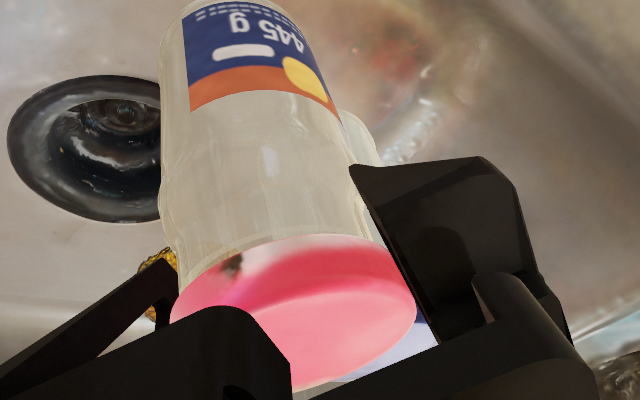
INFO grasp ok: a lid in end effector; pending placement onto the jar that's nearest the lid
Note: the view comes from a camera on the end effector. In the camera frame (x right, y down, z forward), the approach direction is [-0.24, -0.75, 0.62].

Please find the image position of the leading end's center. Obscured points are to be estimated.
[288, 303]
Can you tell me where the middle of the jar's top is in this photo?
[283, 286]
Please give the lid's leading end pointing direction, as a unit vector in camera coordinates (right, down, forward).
[-0.25, -0.71, 0.65]
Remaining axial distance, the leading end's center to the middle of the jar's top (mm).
6.1 mm
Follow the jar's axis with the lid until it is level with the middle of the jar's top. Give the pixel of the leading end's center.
[284, 286]
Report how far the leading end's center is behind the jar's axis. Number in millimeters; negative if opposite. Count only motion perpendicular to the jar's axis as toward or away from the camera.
0.0
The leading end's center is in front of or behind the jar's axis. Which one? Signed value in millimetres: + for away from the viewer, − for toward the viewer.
0.0
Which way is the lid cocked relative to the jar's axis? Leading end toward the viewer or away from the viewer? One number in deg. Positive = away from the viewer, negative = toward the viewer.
3
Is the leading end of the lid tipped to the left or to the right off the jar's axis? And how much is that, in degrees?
Left, 1°
